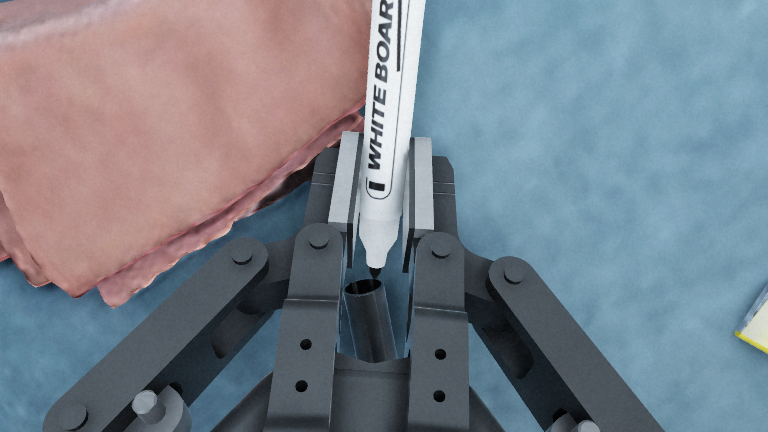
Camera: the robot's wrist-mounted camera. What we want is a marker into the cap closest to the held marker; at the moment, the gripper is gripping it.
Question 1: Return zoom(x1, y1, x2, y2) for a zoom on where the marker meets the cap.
zoom(320, 200, 440, 320)
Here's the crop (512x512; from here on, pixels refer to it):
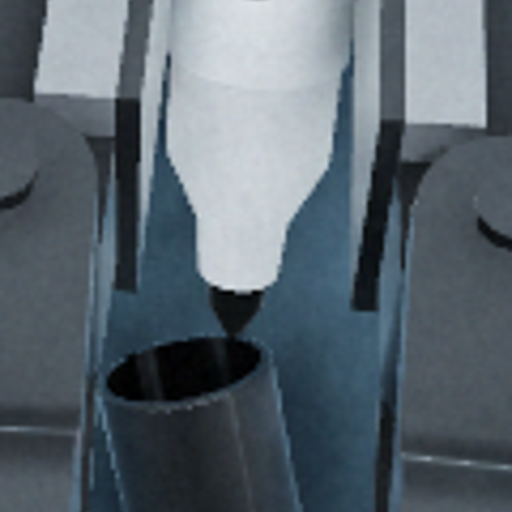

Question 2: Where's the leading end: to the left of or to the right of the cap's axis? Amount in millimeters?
Right, 4.6 mm

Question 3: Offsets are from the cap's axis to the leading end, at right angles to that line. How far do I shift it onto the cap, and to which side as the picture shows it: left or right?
4.6 mm to the left

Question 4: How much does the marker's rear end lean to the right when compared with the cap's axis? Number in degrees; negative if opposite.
13

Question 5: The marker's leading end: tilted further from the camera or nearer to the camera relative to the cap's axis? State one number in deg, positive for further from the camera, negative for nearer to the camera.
15

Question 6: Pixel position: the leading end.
(233, 330)

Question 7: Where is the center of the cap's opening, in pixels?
(183, 369)

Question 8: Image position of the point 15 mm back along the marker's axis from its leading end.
(246, 173)

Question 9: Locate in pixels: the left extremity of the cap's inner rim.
(105, 384)

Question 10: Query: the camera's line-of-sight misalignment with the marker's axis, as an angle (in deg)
56 degrees

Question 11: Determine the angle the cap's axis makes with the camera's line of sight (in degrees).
68 degrees

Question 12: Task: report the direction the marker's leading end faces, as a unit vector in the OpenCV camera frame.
[-0.08, 0.88, 0.47]

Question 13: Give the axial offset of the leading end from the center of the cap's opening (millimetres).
3.5 mm

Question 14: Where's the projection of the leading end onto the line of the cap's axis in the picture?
(176, 329)

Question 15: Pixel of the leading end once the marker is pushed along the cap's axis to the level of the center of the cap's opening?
(240, 370)
